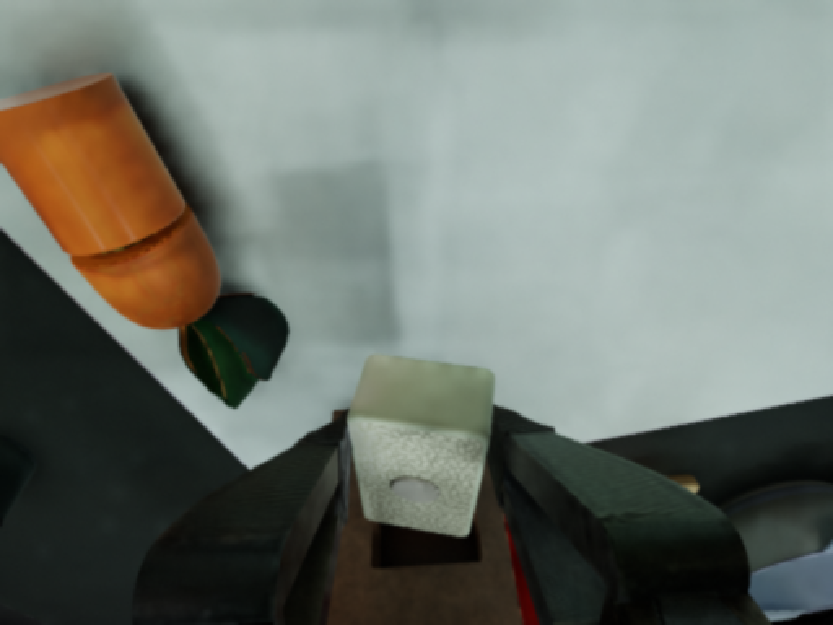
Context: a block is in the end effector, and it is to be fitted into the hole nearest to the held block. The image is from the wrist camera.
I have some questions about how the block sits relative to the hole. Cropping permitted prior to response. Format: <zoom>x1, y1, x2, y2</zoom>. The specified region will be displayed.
<zoom>260, 280, 570, 590</zoom>
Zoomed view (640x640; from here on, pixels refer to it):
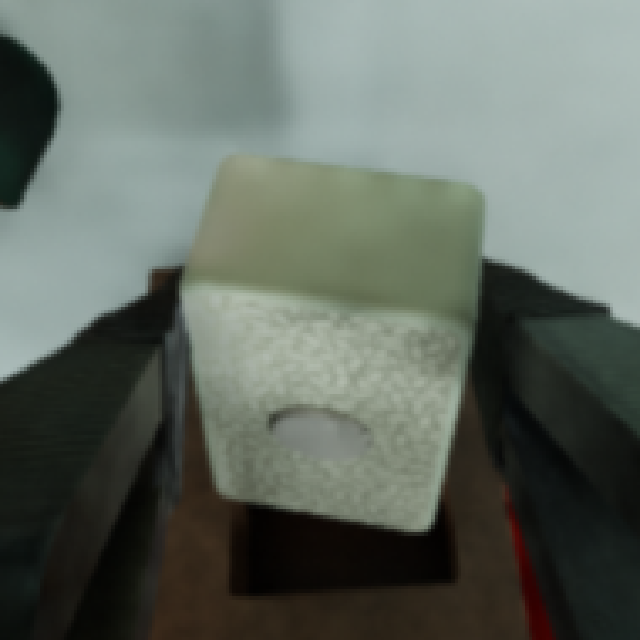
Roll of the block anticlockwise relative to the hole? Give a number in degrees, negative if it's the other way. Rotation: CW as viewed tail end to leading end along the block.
-13
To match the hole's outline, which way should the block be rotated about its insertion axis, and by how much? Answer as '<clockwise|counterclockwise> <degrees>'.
counterclockwise 13
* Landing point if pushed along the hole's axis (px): (341, 515)
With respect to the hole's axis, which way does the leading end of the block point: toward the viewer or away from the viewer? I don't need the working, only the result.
Away
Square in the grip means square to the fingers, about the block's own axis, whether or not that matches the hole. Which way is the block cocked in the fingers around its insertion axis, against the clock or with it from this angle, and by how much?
With the clock, 13°
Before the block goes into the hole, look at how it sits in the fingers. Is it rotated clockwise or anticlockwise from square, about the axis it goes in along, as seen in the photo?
It's rotated clockwise from square.
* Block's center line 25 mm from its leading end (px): (330, 392)
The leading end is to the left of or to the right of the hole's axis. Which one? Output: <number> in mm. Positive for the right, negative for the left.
0
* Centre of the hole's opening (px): (340, 516)
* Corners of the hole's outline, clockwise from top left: (233, 458), (442, 443), (461, 582), (228, 598)
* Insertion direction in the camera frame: [0.08, 0.74, 0.67]
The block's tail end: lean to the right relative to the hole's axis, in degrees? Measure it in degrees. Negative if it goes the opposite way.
3
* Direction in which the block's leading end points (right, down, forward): [0.02, 0.70, 0.72]
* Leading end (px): (332, 454)
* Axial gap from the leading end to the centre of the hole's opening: 25 mm
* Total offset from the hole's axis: 0 mm
